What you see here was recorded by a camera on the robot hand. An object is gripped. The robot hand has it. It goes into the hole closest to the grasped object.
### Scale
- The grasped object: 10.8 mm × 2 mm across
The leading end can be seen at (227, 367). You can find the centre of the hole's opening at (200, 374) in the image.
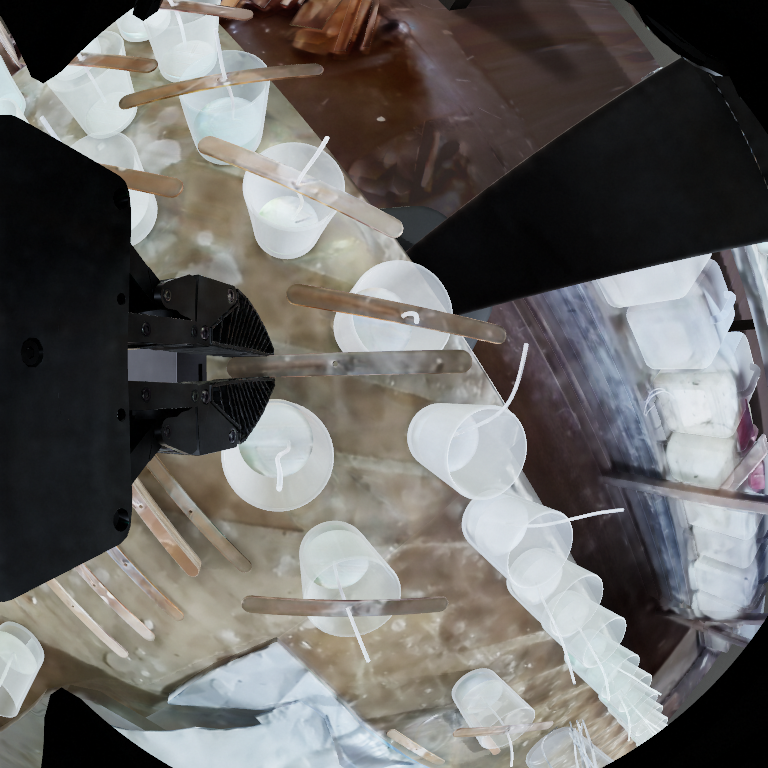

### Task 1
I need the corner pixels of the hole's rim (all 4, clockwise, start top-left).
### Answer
(198, 363), (202, 363), (202, 386), (198, 386)

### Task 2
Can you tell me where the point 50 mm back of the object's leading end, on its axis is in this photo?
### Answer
(321, 364)

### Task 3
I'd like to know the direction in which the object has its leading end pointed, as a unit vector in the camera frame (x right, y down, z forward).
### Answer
[-0.99, 0.02, 0.10]

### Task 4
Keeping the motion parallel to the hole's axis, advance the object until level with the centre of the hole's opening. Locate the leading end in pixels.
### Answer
(202, 368)

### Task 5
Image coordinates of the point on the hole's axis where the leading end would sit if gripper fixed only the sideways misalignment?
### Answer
(225, 374)

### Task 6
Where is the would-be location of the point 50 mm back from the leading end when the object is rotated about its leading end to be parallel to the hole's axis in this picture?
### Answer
(317, 365)

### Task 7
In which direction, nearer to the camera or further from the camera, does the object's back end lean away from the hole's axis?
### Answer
further

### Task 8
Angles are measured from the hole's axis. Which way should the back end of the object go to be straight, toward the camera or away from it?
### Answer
Toward the camera, by 7°.

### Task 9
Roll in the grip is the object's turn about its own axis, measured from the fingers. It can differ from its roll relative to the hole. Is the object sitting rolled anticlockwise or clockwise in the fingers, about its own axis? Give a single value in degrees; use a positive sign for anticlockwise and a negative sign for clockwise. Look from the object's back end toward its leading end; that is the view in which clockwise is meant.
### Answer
-1

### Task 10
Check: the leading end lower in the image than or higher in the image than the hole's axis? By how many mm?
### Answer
higher, 3.2 mm

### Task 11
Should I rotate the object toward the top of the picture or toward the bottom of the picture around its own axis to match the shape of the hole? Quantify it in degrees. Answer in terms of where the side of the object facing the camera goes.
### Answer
down, 1°

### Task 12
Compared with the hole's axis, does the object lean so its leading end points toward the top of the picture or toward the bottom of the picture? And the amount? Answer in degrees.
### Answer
down, 1°

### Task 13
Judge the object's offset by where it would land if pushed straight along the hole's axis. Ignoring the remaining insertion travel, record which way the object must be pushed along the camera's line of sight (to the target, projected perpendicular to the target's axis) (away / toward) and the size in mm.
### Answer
Toward, 1.6 mm
